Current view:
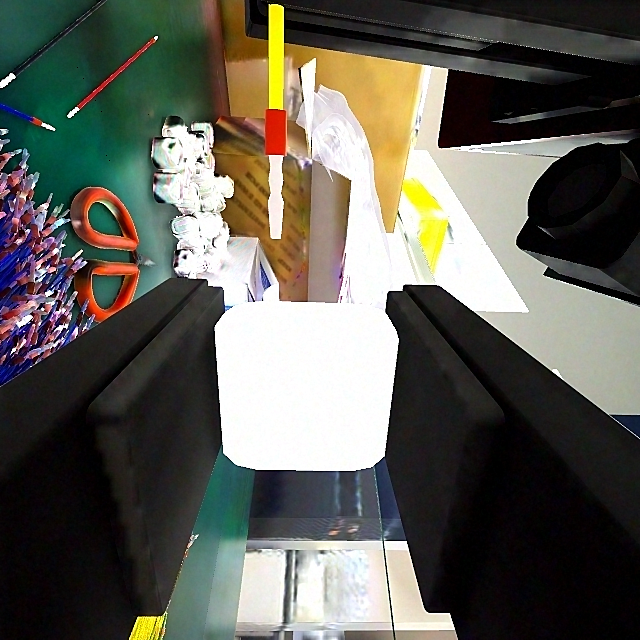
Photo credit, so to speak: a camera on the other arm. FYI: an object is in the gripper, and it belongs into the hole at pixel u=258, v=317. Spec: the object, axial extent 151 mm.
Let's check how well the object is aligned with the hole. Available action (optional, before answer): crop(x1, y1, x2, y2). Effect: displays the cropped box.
crop(100, 30, 430, 360)
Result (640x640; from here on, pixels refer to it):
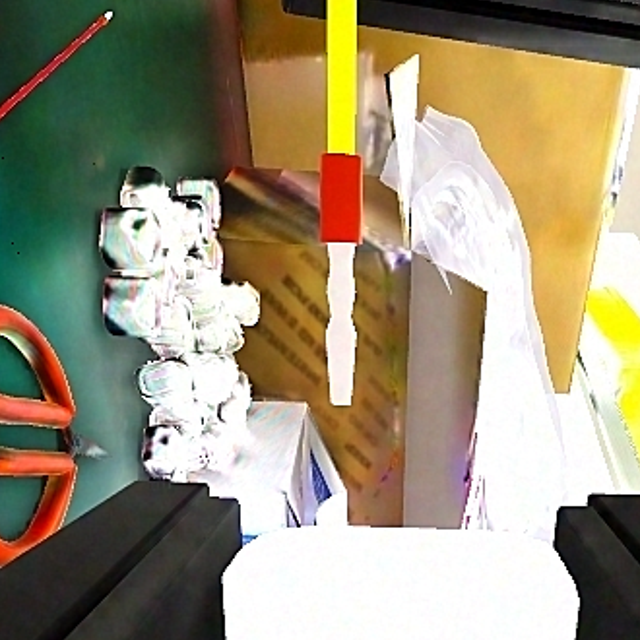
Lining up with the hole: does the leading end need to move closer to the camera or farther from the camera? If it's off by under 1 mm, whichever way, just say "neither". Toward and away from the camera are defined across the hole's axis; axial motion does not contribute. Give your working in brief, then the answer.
Leading end at [340, 403], hole at [307, 558]
Gap along the axis ≈ 12.7 mm
Pushed straight in, it lands at [341, 550]
Its miss has a component of 7.2 px farther from the camera
Scale that way ≈ 3.99 px/mm
Offset = 7.2 / 3.99 = 1.8 mm
Final answer: Closer
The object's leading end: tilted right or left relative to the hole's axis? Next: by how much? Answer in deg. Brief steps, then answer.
Leading end at [340, 403]
20 mm back along its center line: [341, 119]
If it were straight, that would be at [339, 120]
The difference has a component of 2.5 px right
At about 14.16 px/mm, that's 2.5 / 14.16 = 0.2 mm
Its rear end leans asin(0.2 / 20) = 1° that way, so its leading end points left
Final answer: Left, 1°
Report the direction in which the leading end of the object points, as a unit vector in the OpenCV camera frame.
[-0.05, 0.93, 0.37]
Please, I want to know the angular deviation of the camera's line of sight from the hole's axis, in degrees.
70°
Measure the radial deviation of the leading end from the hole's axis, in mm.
3.4 mm
